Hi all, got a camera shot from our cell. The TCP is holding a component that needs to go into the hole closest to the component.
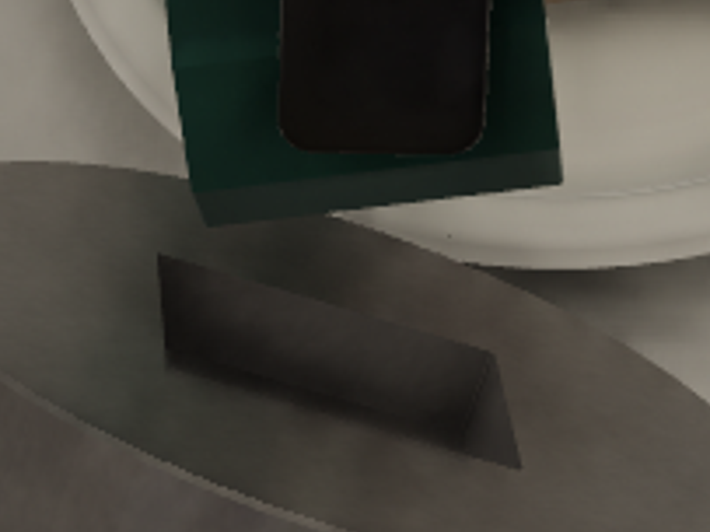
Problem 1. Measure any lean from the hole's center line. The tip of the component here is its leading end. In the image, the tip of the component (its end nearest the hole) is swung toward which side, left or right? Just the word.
right
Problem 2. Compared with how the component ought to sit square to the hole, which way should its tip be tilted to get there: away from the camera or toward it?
Toward it
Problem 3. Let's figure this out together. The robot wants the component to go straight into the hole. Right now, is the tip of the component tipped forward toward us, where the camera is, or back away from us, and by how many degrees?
Back away from us, 17.2 degrees.
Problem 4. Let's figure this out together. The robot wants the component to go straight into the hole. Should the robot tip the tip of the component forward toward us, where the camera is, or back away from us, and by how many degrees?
Forward toward us, 17.2 degrees.
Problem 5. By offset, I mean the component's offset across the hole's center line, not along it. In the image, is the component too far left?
Yes
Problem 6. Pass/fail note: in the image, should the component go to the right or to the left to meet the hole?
To the right
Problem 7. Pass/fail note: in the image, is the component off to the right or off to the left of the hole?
Off to the left
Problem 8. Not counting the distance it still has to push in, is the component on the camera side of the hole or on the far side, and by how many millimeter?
On the far side, 2.9 mm.
